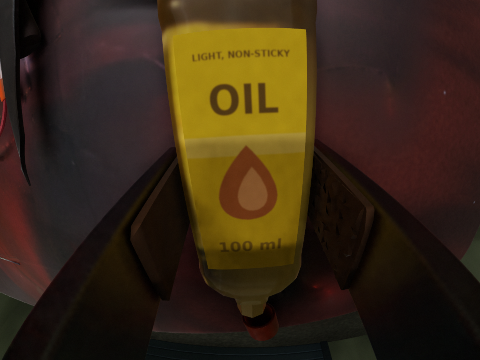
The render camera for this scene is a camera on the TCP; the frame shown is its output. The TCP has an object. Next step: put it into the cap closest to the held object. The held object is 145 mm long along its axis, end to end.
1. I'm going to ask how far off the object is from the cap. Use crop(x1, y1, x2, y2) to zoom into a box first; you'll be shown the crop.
crop(200, 230, 330, 360)
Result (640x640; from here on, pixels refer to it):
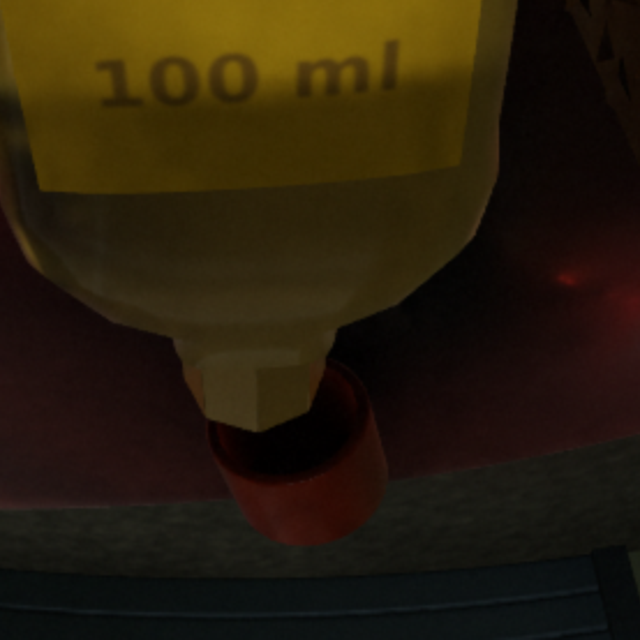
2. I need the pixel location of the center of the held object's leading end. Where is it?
(254, 373)
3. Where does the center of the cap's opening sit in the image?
(286, 415)
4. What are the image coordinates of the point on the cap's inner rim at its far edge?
(265, 364)
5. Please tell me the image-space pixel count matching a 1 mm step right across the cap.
8.2
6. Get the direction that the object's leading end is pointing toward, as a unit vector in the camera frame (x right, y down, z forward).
[0.05, 0.88, 0.46]
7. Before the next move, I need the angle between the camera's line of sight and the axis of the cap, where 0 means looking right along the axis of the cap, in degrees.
33
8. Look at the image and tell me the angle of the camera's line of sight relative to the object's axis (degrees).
31
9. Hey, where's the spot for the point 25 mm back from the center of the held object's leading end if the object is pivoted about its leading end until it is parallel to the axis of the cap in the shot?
(201, 238)
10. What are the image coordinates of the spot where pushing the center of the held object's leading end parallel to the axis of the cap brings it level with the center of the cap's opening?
(276, 428)
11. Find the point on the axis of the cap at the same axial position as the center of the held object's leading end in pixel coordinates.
(265, 360)
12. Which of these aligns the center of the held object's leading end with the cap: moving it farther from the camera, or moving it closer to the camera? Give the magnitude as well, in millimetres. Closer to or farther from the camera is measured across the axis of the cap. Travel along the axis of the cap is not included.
1.2 mm farther
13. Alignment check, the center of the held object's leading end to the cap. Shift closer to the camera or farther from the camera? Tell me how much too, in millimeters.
1.2 mm farther
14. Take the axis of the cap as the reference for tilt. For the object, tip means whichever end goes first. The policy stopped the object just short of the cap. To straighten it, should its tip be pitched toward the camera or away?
Its tip should be pitched toward the camera.
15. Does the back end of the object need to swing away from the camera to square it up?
Yes
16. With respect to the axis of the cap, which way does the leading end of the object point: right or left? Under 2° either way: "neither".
left
